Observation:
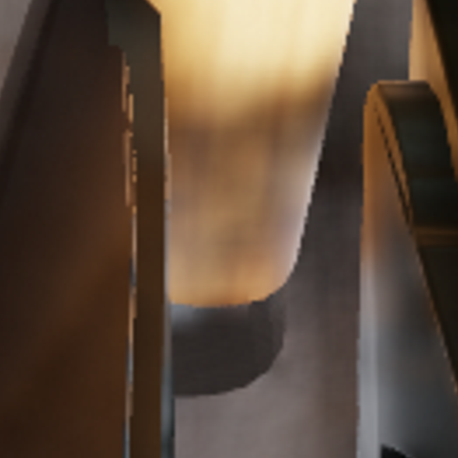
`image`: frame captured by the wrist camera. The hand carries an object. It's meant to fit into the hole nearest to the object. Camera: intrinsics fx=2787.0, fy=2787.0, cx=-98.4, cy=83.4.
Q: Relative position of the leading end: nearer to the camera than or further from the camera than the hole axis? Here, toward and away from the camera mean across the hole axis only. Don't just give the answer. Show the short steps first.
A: Leading end at (210, 235), hole at (189, 304)
Gap along the axis ≈ 2.7 mm
Pushed straight in, it lands at (213, 257)
Its miss has a component of 41.7 px further from the camera
Scale that way ≈ 22.45 px/mm
Offset = 41.7 / 22.45 = 1.9 mm
=> Further
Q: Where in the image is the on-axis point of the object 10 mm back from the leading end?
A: (220, 147)
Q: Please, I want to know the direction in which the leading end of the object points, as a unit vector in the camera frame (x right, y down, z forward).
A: [0.06, 0.39, 0.92]
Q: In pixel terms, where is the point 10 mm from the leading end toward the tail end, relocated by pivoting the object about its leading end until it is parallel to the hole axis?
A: (195, 146)
